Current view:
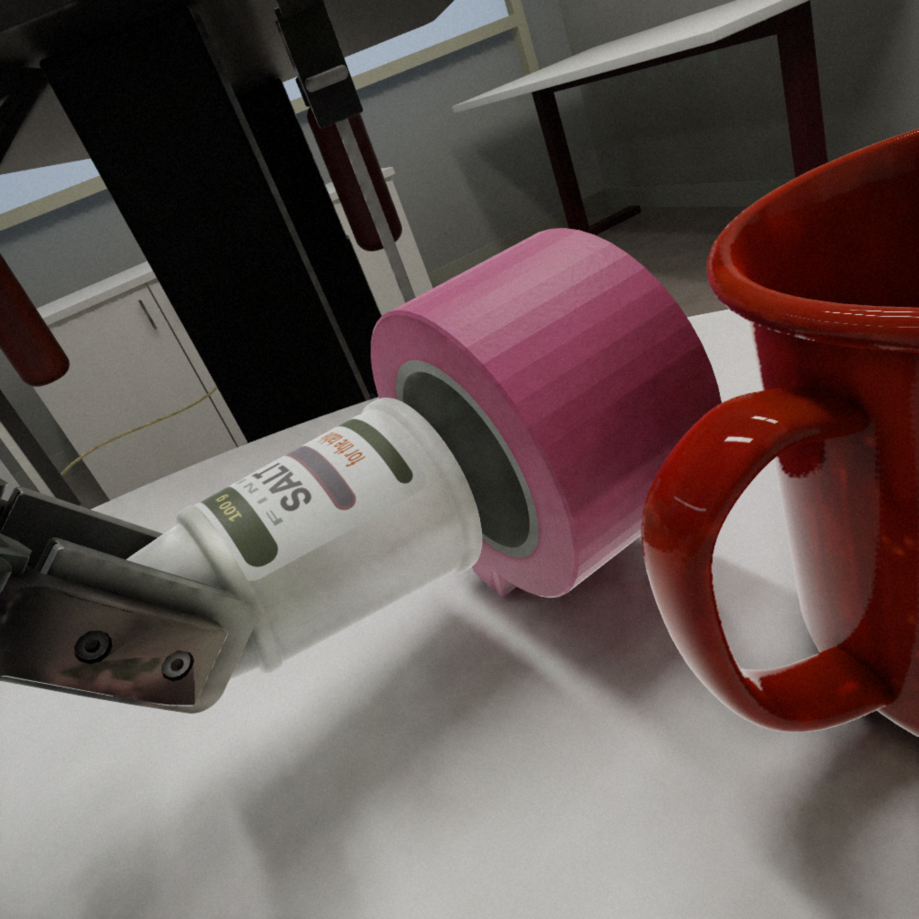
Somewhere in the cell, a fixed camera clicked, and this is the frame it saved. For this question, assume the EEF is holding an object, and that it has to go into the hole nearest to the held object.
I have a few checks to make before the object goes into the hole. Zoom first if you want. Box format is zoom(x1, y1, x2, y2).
zoom(150, 190, 650, 690)
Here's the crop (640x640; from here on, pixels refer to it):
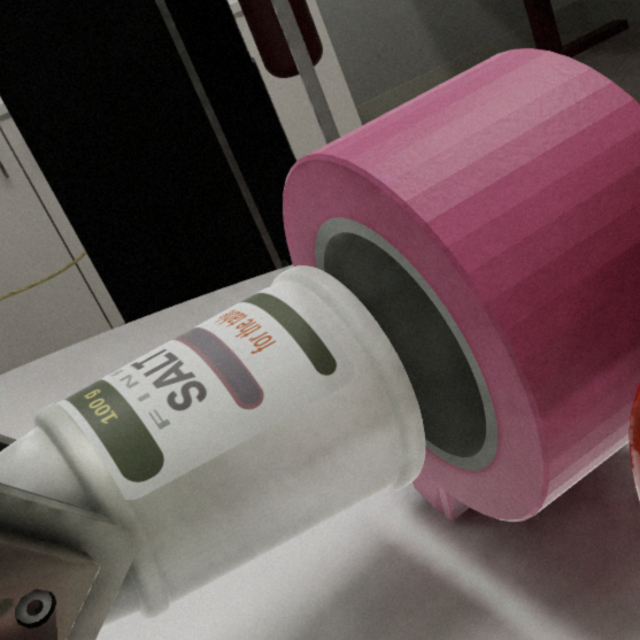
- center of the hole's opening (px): (399, 348)
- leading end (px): (352, 374)
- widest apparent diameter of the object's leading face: 245 px
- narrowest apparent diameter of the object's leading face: 91 px
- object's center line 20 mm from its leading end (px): (260, 426)
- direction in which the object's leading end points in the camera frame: [0.79, -0.45, 0.42]
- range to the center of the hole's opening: 16.5 cm
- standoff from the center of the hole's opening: 6 mm
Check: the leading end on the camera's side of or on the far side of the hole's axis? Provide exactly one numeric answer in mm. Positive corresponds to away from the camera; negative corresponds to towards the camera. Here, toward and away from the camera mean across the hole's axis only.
11
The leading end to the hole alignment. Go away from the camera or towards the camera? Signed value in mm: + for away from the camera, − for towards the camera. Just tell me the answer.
-11
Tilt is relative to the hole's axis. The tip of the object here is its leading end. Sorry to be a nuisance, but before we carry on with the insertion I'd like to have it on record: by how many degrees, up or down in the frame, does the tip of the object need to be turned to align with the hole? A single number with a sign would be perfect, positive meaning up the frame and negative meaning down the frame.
+3°
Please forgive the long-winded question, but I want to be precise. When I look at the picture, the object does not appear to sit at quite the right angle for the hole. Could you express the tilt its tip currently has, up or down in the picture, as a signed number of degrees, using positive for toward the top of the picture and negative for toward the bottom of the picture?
-3°
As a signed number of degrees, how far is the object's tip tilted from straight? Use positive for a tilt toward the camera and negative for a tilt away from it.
-4°
